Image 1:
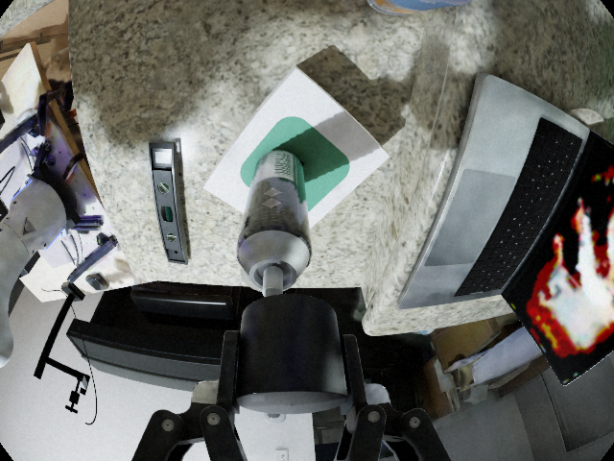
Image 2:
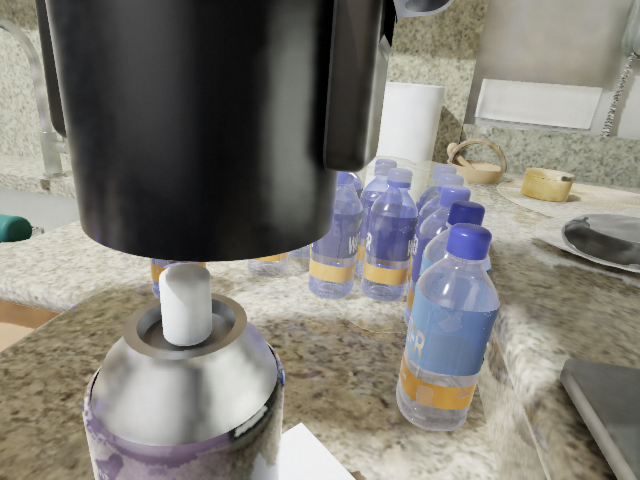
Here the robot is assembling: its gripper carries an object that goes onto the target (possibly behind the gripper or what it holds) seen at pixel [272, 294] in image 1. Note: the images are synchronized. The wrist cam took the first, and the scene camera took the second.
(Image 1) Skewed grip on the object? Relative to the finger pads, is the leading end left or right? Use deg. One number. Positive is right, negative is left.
0
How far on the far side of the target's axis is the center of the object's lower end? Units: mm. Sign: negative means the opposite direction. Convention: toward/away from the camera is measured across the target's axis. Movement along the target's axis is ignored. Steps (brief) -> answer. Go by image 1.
Image 1: leading end at x=289, y=321, target at x=272, y=294
Image 2: leading end at x=217, y=213, target at x=185, y=272
Let g be the gap along the axis, d the offset away from image 1's camera, and s the offset to the right in image 1
s ≈ 9.4 mm
In image 1 it looks 14.4 mm out along the axis: 0.8 g + 0.6 d - 0.02 s = 14.4
In image 2 it looks 12.4 mm out along the axis: 0.89 g - 0.38 d - 0.23 s = 12.4
Solving: g = 17.0 mm, d = 1.6 mm
Answer: 1.6
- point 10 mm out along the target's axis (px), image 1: x=272, y=308
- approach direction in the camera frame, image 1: [-0.06, -0.63, 0.77]
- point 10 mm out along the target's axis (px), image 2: x=183, y=233
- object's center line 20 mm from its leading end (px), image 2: x=215, y=118
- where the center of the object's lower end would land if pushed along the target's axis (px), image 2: x=218, y=281
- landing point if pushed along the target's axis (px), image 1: x=288, y=296
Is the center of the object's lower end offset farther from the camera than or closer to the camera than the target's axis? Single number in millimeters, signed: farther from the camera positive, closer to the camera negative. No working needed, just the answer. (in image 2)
-5.9
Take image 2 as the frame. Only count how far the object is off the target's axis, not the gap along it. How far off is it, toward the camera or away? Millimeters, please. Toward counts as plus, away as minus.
+5.9 mm
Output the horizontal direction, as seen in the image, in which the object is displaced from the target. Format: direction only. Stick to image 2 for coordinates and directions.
right
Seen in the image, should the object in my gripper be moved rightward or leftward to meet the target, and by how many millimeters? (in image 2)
Leftward, 7.5 mm
